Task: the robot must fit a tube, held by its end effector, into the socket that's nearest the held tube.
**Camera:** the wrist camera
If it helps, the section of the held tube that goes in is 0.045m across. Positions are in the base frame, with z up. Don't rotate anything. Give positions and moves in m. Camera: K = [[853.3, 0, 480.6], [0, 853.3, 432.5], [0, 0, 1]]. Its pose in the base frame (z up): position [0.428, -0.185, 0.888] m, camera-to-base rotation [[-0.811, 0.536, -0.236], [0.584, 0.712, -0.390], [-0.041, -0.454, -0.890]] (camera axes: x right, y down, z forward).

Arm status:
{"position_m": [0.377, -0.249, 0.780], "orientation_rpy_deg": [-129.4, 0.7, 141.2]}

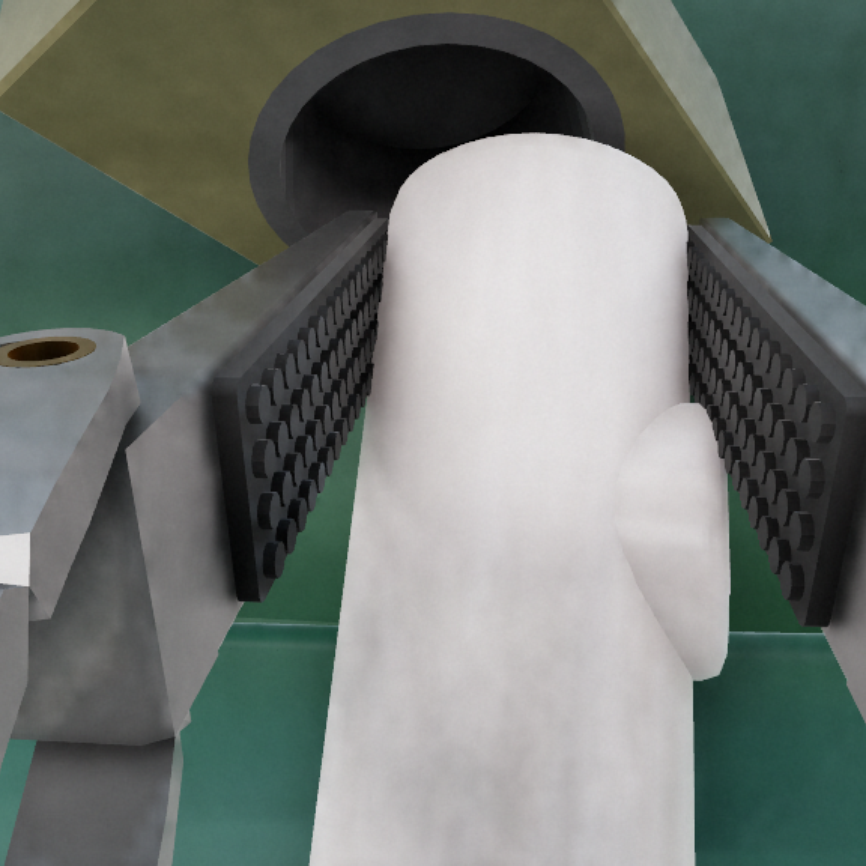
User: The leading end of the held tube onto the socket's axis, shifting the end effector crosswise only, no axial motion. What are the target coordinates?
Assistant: [0.389, -0.256, 0.786]
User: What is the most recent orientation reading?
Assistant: [-129.4, 0.7, 141.2]
